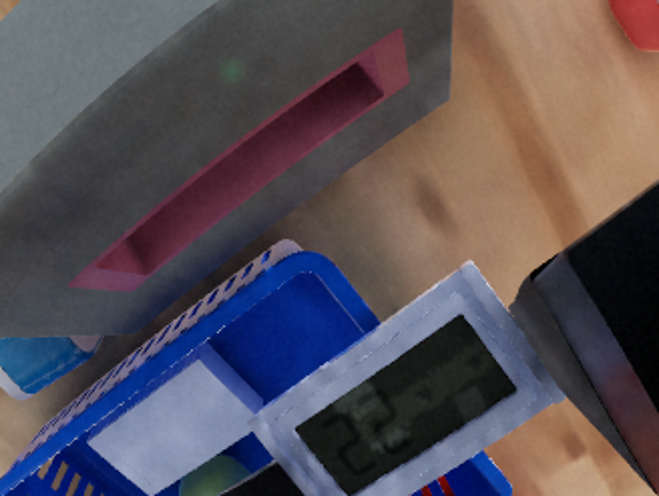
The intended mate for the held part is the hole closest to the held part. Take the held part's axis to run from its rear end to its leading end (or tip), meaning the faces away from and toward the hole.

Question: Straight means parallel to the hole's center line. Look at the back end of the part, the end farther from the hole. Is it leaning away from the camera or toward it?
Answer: Away
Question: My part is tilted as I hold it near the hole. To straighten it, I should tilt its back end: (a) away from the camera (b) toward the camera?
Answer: b
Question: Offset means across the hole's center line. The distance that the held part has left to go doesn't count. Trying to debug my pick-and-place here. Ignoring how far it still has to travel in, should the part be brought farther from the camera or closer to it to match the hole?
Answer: Closer
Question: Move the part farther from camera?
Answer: No
